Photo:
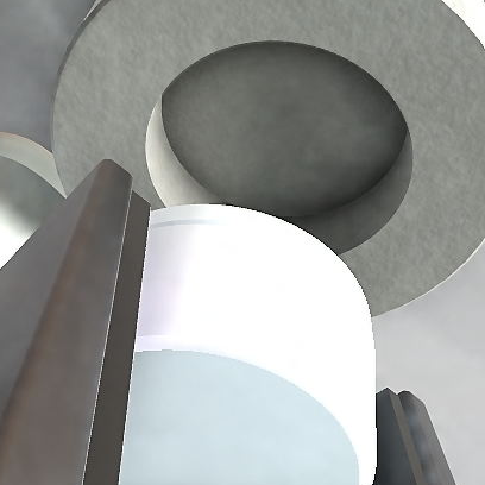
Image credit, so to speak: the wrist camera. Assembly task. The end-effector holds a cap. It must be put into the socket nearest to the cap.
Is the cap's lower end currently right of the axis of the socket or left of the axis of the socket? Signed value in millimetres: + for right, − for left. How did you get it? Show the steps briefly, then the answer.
Leading end at (217, 326), socket at (277, 161)
Gap along the axis ≈ 28.4 mm
Pushed straight in, it lands at (243, 191)
Its miss has a component of 28.7 px left
Scale that way ≈ 6.76 px/mm
Offset = 28.7 / 6.76 = 4.2 mm
Answer: -4.2
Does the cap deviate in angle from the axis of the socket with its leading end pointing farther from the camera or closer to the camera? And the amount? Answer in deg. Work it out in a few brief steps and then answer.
If it were straight, the cap would be seen about 45° from end-on
It's seen about 45° from end-on
Its back end leans 45 - 45 = 0°
Answer: 0°
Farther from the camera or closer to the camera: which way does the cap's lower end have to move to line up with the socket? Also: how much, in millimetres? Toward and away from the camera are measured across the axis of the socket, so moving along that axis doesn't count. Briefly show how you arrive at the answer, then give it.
Leading end at (217, 326), socket at (277, 161)
Gap along the axis ≈ 28.4 mm
Pushed straight in, it lands at (243, 191)
Its miss has a component of 34.7 px farther from the camera
Scale that way ≈ 5.51 px/mm
Offset = 34.7 / 5.51 = 6.3 mm
Answer: Closer, 6.3 mm
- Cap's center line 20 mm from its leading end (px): (193, 465)
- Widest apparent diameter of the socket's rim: 268 px
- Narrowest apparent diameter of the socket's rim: 221 px
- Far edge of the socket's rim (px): (259, 261)
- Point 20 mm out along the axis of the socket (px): (265, 249)
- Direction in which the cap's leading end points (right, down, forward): [0.11, -0.52, 0.85]
